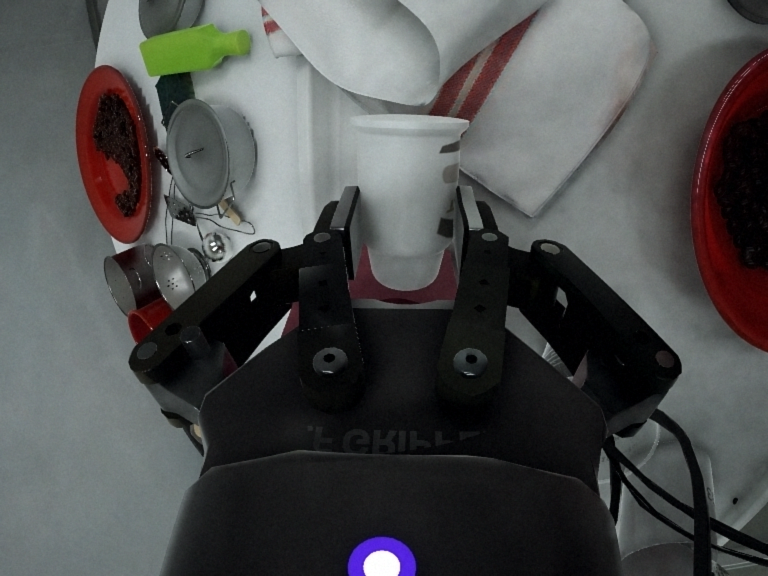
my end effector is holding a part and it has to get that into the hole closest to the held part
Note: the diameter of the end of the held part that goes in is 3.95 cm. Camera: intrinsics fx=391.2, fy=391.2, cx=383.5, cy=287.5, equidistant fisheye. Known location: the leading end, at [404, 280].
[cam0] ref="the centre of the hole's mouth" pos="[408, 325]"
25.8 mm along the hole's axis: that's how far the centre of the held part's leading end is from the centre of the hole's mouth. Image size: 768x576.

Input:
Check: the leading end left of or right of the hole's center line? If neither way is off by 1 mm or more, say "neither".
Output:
Left

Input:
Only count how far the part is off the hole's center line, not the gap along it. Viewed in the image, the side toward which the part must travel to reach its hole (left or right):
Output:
Right

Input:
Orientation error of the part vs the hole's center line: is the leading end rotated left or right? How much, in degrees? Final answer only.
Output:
Right, 14°

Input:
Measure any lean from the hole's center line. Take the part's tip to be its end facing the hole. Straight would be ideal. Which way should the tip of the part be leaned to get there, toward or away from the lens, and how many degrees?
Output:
Away from the lens, 3°

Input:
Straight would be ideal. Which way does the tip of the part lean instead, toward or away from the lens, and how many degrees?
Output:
Toward the lens, 3°

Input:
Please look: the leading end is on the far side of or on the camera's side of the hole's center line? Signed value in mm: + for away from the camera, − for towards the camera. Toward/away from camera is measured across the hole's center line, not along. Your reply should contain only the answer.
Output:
-3

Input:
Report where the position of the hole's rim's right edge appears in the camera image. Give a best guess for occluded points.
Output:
[448, 338]

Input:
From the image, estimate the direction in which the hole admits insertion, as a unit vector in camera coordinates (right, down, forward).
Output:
[-0.23, 0.80, 0.56]

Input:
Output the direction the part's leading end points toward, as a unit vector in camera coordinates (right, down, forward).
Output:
[-0.01, 0.88, 0.48]

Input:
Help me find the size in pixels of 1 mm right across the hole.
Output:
2.0

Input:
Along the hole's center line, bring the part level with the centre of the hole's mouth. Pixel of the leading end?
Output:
[390, 323]

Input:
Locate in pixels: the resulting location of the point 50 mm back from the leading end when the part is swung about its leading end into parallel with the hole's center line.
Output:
[437, 176]
